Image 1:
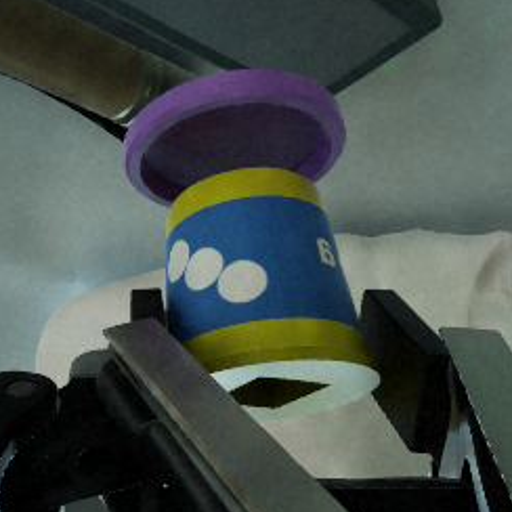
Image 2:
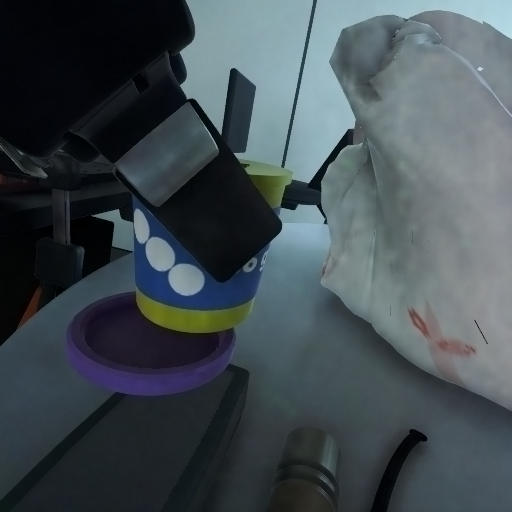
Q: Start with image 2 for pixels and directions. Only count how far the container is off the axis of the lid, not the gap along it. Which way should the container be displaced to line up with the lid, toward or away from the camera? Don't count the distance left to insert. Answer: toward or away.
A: toward
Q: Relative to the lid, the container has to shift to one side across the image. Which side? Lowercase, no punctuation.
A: left
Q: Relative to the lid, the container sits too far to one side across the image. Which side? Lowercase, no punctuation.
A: right
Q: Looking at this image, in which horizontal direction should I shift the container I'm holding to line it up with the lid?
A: To the left.
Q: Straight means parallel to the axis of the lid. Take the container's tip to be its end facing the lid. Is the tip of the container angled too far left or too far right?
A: Too far right
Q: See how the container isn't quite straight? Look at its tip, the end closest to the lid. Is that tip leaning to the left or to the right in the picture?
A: Right
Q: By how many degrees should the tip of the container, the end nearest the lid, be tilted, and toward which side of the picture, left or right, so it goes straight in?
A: 2° to the left
